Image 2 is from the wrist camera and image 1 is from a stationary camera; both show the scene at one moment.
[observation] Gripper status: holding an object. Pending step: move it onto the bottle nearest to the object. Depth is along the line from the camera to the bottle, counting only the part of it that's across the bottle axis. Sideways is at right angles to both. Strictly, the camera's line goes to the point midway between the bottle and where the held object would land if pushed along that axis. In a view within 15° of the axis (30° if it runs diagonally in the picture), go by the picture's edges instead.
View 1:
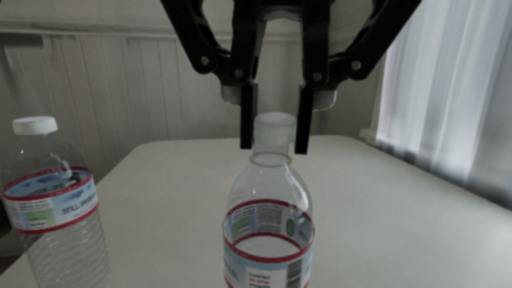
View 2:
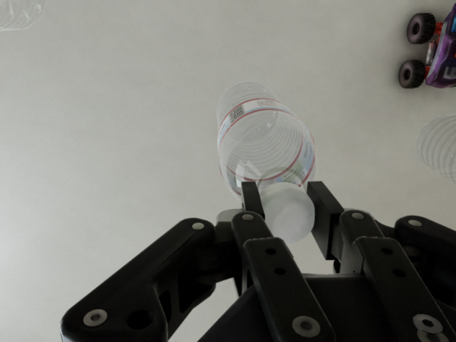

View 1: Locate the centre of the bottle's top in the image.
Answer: x=271, y=143
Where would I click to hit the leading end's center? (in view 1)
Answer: x=274, y=135
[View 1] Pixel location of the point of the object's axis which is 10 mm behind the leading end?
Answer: x=275, y=121
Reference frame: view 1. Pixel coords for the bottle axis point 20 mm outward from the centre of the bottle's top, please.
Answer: x=272, y=112
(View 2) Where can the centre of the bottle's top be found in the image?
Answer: x=284, y=200
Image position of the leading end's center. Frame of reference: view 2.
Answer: x=282, y=209
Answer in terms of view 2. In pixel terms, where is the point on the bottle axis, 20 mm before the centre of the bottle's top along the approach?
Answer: x=293, y=221
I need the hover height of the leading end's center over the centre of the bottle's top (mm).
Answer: 4.5 mm
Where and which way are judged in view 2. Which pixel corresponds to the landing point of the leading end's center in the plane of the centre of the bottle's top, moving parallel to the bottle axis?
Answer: x=280, y=205
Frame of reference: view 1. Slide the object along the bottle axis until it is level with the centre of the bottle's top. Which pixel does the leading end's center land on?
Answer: x=274, y=142
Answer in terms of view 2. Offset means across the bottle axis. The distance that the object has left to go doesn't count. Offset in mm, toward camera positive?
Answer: -1.7 mm
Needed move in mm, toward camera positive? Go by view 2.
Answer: 1.7 mm
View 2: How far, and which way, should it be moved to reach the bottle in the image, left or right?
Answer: 3.0 mm right
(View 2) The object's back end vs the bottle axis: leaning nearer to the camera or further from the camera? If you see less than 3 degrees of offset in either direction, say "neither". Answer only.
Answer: Nearer
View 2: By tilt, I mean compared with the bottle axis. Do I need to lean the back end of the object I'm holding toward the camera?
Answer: No.
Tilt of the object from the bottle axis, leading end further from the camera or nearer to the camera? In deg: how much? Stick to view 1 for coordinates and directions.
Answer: Further, 10 degrees
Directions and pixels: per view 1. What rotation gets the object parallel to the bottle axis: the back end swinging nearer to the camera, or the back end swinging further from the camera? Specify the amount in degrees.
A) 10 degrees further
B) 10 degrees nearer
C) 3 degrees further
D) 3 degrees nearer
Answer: A
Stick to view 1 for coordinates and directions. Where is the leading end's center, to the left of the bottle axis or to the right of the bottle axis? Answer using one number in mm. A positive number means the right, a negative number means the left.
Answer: +2.2
